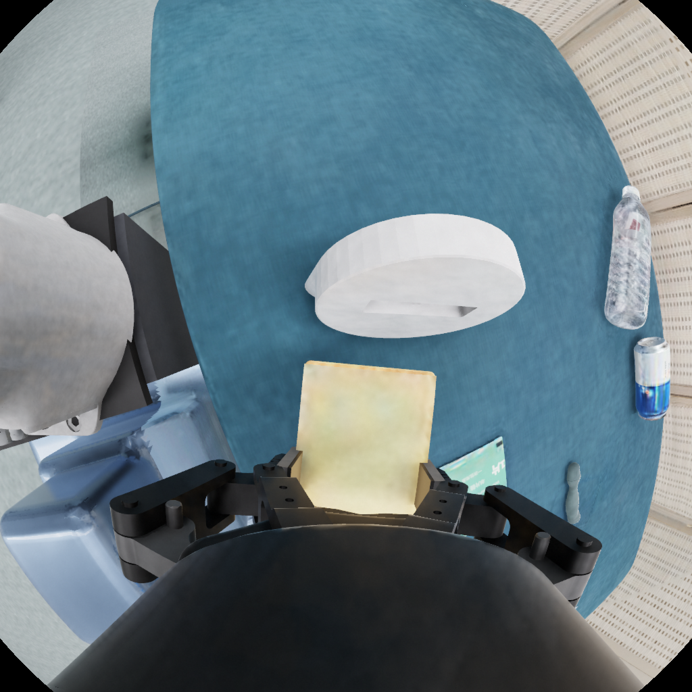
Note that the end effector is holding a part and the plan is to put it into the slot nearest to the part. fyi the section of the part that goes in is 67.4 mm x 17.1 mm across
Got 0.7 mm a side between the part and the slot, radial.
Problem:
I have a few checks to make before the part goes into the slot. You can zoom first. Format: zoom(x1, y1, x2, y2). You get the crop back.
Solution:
zoom(120, 240, 480, 600)
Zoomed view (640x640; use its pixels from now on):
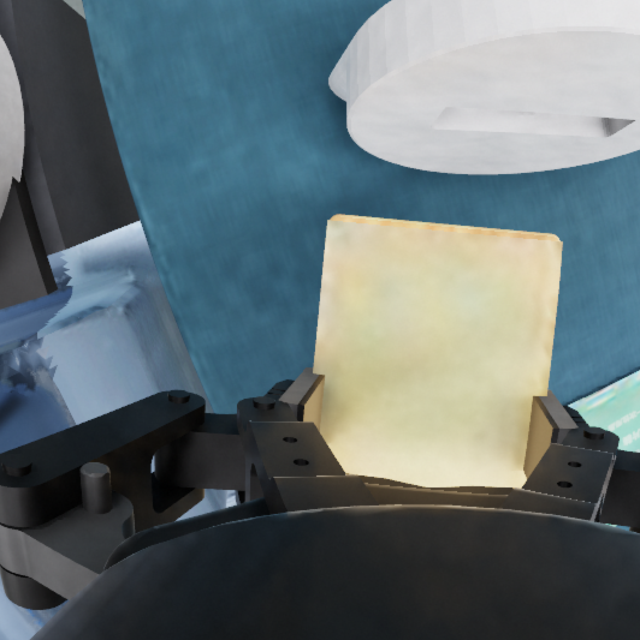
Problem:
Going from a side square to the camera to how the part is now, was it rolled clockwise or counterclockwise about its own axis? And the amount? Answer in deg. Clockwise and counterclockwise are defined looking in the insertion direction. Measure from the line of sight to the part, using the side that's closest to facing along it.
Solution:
1 degree clockwise
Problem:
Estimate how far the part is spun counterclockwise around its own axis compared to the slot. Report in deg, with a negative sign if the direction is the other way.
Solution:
16
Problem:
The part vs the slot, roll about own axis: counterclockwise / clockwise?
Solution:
Counterclockwise
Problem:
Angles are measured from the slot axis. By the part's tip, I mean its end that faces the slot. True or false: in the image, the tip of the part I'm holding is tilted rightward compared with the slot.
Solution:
True
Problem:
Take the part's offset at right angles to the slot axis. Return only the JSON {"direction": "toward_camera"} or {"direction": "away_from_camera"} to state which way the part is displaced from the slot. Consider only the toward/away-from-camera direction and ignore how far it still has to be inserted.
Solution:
{"direction": "toward_camera"}
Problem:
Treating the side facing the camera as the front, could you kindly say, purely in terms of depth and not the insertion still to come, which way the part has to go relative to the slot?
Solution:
Toward the back
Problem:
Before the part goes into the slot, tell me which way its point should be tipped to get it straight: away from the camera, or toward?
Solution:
Away
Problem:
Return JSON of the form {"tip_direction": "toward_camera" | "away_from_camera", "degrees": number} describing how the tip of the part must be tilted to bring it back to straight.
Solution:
{"tip_direction": "away_from_camera", "degrees": 6}
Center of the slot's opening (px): [536, 123]
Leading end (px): [446, 223]
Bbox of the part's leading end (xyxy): [331, 209, 560, 234]
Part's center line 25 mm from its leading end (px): [437, 307]
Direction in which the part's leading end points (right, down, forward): [0.10, -0.99, 0.12]
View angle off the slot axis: 70 degrees
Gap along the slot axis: 32.6 mm
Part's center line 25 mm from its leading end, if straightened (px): [451, 307]
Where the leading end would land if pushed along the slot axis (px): [438, 120]
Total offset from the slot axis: 33.3 mm
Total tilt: 11 degrees
